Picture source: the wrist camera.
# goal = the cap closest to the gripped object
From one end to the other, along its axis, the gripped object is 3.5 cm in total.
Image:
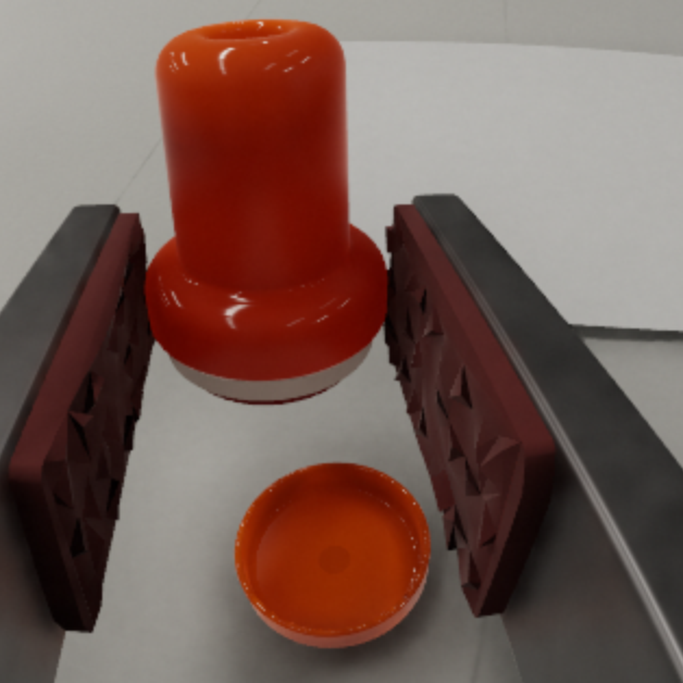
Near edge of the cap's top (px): (351, 634)
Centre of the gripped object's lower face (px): (270, 346)
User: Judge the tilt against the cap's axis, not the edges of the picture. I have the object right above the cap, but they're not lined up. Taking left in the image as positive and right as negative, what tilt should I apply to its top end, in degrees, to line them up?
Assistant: 7°
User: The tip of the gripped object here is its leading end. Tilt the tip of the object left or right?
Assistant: Right
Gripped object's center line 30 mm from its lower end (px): (251, 85)
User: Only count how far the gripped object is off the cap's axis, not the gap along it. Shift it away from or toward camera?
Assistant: Toward
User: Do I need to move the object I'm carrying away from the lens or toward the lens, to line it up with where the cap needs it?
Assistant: I need to move it toward the lens.
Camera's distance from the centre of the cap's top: 9.0 cm
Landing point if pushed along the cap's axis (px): (295, 455)
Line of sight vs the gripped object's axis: 53 degrees
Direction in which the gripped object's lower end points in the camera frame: [0.07, 0.91, 0.41]
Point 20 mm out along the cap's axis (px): (318, 471)
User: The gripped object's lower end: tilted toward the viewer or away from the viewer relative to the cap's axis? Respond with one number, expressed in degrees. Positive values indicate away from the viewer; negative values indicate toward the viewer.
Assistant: -13
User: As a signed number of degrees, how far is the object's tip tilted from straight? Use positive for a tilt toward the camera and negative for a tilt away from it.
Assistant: +13°
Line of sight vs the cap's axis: 23 degrees
